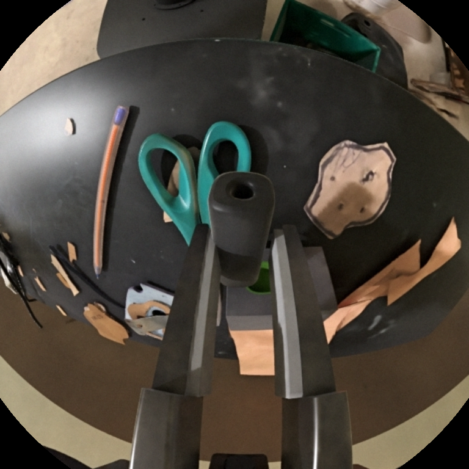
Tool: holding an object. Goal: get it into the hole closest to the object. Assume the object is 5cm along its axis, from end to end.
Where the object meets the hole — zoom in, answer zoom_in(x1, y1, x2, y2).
zoom_in(150, 80, 390, 320)
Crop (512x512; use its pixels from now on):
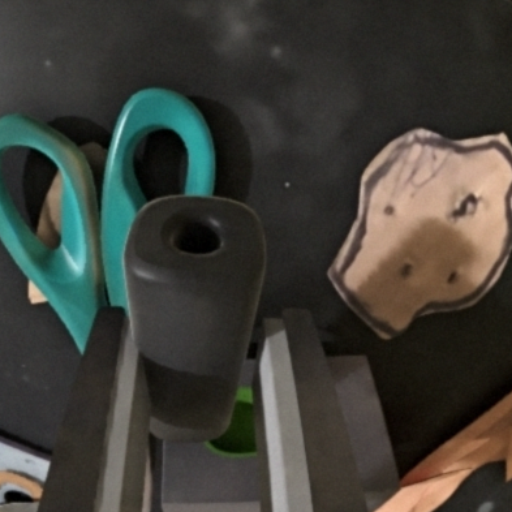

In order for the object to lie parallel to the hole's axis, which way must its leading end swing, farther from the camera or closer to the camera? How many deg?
closer, 5°

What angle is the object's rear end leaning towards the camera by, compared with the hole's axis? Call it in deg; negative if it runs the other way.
5

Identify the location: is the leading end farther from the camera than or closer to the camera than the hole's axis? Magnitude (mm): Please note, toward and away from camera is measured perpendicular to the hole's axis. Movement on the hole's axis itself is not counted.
closer, 7 mm

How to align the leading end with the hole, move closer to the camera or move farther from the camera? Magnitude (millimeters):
farther, 7 mm

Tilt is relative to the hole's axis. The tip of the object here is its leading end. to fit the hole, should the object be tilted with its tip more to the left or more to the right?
right
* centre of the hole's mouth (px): (243, 420)
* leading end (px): (188, 406)
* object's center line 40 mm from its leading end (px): (197, 280)
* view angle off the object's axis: 25°
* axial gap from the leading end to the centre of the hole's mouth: 17 mm
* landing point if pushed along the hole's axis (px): (190, 440)
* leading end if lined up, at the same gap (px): (249, 383)
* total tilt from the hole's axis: 7°
